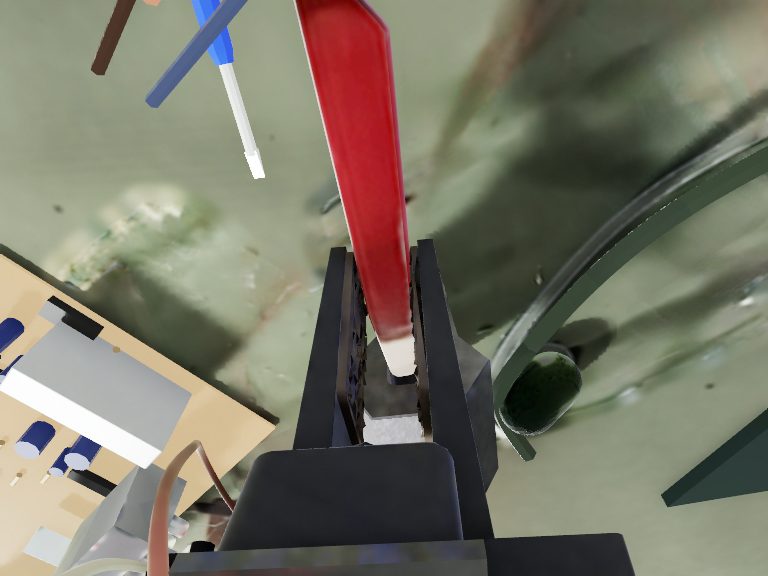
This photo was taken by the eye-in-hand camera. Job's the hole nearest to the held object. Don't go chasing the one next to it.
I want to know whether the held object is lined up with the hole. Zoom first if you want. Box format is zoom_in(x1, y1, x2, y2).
zoom_in(270, 180, 510, 420)
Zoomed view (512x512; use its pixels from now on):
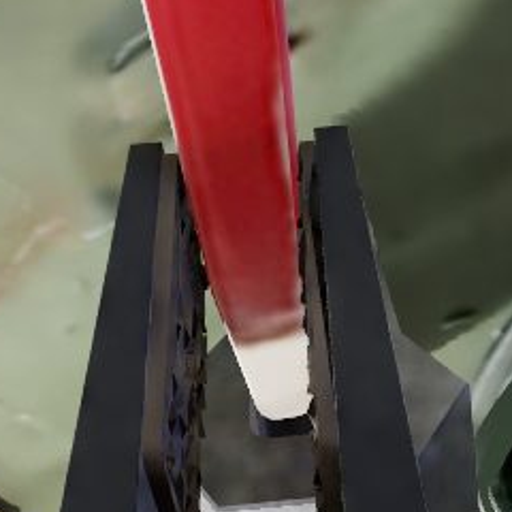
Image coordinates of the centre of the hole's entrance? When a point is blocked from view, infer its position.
(304, 399)
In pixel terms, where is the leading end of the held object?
(287, 396)
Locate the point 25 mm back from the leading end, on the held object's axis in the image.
(259, 249)
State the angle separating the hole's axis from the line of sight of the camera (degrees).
51.8
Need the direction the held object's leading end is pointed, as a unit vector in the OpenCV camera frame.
[0.17, 0.85, 0.50]
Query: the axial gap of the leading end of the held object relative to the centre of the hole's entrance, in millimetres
1
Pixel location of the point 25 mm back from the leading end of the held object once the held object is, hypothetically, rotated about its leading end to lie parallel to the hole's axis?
(260, 247)
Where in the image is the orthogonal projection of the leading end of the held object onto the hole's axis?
(302, 392)
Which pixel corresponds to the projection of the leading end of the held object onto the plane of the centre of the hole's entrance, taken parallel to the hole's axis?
(288, 403)
